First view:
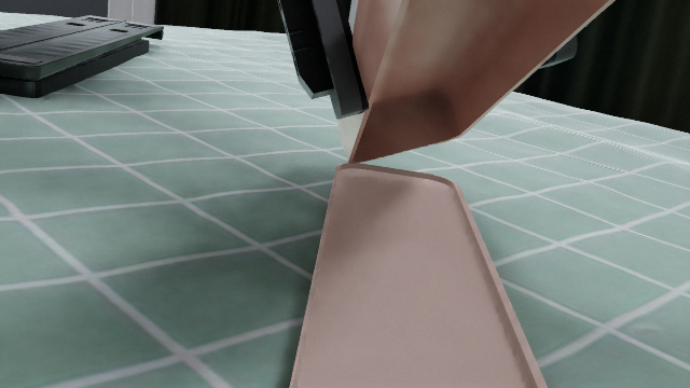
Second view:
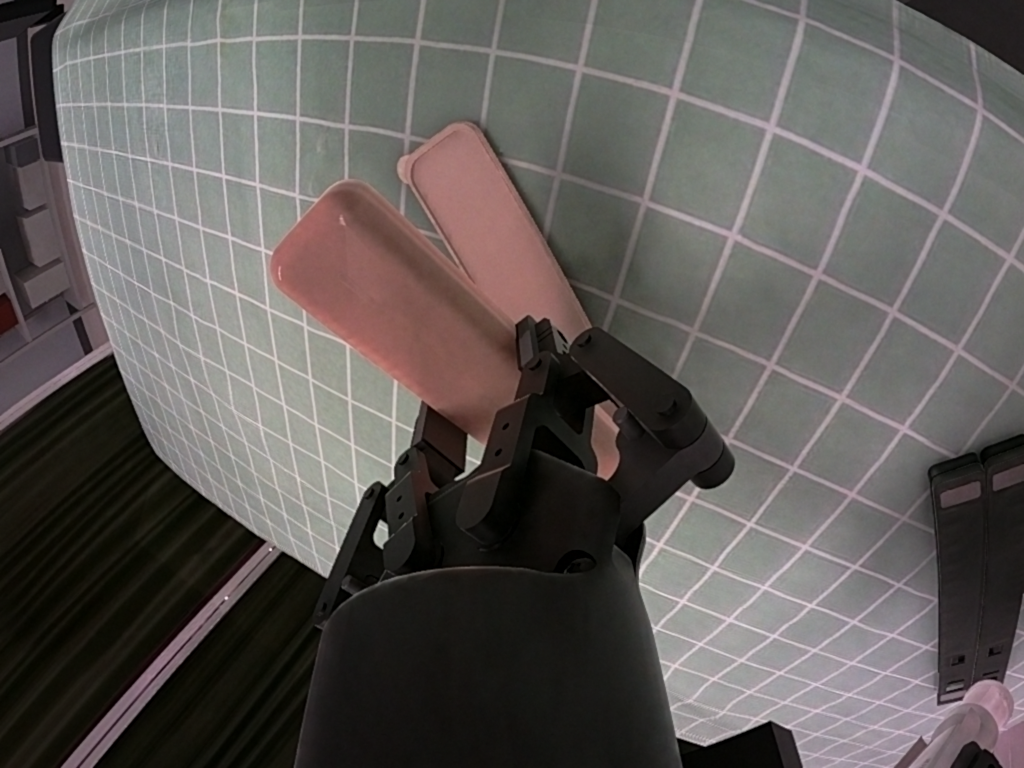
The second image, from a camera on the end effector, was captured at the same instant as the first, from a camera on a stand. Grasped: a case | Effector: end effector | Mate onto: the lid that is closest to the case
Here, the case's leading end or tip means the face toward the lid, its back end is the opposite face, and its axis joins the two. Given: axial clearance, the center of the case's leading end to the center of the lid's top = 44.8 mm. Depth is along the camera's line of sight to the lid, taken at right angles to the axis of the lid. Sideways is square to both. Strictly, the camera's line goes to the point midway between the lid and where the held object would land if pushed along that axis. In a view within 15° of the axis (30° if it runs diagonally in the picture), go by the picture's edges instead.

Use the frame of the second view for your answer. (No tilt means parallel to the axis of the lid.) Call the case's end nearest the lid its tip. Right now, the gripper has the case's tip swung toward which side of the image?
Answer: Left
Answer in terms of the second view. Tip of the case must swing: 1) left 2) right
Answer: 2
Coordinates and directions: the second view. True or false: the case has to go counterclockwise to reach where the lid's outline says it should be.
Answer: False.
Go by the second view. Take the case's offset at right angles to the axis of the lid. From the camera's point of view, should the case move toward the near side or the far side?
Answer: Toward the near side.
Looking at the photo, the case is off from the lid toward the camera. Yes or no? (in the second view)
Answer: No
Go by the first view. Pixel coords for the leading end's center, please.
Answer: [453, 90]
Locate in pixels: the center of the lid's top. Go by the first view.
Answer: [413, 263]
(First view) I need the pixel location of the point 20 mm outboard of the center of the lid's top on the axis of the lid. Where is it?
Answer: [427, 189]
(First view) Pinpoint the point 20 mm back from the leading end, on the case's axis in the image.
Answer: [431, 12]
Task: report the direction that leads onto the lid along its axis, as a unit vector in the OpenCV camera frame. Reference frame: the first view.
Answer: [-0.15, 0.95, 0.28]
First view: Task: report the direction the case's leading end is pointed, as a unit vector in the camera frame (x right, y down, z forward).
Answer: [0.25, 0.96, -0.09]
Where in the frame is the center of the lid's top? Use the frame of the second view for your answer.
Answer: [530, 315]
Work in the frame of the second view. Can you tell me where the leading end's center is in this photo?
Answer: [488, 367]
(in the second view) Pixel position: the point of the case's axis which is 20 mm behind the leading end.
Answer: [492, 398]
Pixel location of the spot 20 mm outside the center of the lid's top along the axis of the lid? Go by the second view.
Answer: [513, 334]
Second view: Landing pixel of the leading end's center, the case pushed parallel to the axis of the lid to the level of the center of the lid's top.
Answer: [530, 321]
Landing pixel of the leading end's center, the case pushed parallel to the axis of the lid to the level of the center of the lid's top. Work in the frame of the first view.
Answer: [420, 260]
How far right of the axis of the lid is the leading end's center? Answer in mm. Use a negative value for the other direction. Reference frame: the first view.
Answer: 1.7
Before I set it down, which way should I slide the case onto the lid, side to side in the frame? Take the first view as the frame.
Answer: Left
